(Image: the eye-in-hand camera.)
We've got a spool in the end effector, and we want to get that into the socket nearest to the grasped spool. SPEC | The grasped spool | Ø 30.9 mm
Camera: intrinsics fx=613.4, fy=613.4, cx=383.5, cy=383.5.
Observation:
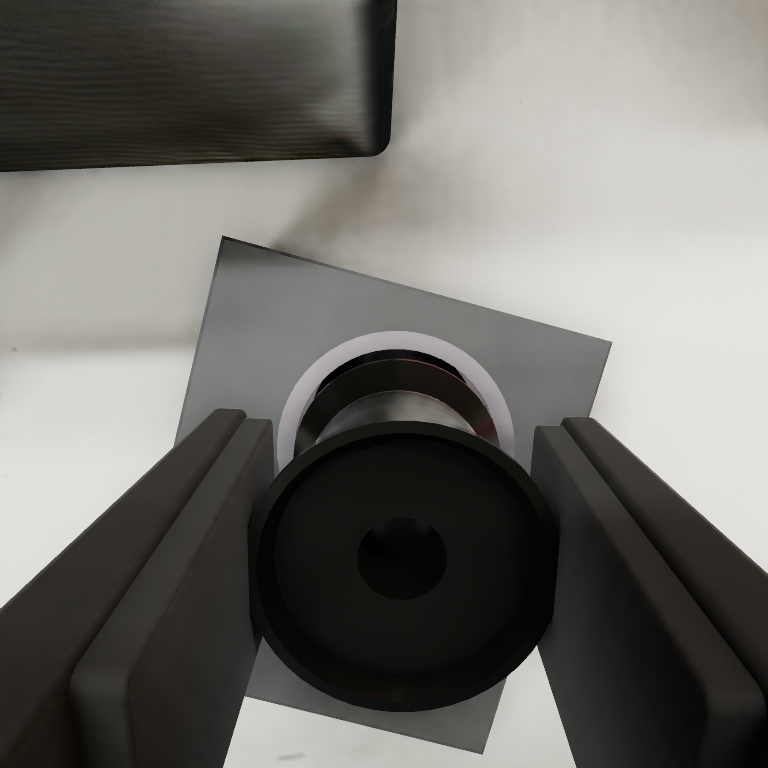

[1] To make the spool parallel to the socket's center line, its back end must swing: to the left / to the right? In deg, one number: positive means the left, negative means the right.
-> 0
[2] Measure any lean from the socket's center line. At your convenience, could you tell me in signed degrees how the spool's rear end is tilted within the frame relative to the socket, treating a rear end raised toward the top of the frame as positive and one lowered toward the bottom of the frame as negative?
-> -5°
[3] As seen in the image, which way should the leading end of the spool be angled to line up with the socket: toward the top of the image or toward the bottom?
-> bottom
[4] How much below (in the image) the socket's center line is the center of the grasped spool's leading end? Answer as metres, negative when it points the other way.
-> 0.0008
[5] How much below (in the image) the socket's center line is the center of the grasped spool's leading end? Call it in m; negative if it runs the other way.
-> 0.0008
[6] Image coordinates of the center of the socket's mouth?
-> [396, 450]
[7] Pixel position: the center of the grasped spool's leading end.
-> [396, 459]
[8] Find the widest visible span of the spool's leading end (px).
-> 205 px
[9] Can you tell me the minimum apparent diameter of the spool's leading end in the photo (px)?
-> 194 px
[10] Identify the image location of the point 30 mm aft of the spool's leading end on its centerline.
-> [402, 554]
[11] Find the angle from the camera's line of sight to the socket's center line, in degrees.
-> 13 degrees
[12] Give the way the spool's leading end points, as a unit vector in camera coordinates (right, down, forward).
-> [0.00, -0.21, 0.98]
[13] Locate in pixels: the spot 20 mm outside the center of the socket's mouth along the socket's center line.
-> [399, 487]
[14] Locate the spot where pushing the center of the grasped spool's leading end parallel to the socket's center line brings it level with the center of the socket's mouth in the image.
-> [396, 454]
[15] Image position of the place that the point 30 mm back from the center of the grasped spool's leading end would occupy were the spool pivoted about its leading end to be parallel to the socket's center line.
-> [403, 531]
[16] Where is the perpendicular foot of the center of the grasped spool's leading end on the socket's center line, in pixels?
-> [396, 454]
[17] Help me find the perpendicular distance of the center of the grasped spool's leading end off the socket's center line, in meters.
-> 0.0008 m
